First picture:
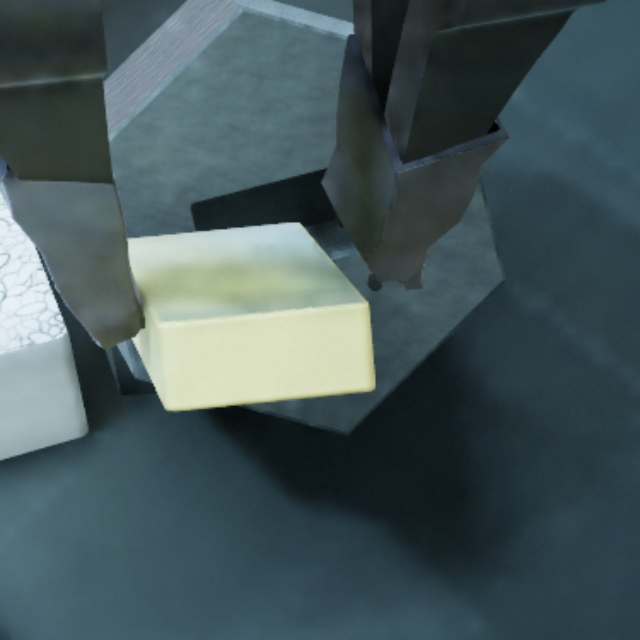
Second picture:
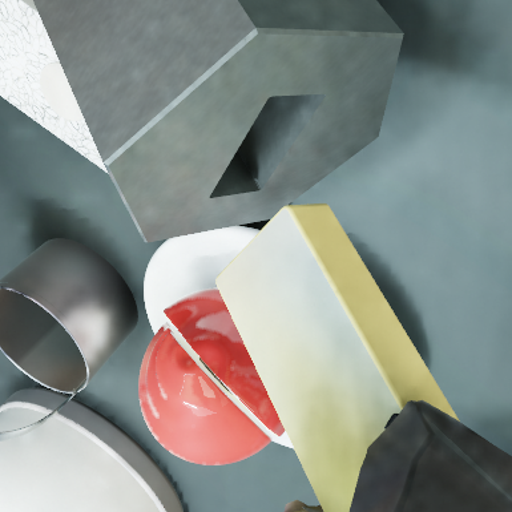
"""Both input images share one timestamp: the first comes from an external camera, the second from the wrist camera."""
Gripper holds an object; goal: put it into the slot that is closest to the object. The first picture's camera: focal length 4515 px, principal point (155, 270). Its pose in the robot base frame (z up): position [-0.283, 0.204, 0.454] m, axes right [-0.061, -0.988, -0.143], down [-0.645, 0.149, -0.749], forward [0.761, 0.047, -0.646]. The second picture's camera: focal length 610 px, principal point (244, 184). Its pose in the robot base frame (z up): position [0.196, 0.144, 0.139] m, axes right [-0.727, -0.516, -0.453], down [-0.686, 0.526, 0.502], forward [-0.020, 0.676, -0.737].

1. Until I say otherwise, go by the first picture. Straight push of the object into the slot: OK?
No. Turn the object 9 deg anticlockwise, as seen from its tail end. Move the object 13 mm to the right and 5 mm toward the top of the picture. Then guide it straight in.
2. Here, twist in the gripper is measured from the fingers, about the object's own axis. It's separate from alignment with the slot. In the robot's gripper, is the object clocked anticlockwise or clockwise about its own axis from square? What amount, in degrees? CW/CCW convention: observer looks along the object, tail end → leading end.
2 deg clockwise
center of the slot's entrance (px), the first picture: (295, 223)
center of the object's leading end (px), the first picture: (210, 269)
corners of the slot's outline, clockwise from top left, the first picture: (189, 203), (379, 154), (401, 242), (211, 291)
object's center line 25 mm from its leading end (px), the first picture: (227, 296)
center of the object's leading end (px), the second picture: (267, 240)
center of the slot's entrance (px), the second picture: (264, 148)
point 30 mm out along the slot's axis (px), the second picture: (349, 291)
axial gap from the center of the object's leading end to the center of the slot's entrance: 11 mm
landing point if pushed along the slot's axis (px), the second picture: (241, 193)
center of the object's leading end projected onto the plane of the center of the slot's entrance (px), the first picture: (202, 258)
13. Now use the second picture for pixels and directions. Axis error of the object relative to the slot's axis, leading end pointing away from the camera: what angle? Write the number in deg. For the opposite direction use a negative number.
-1
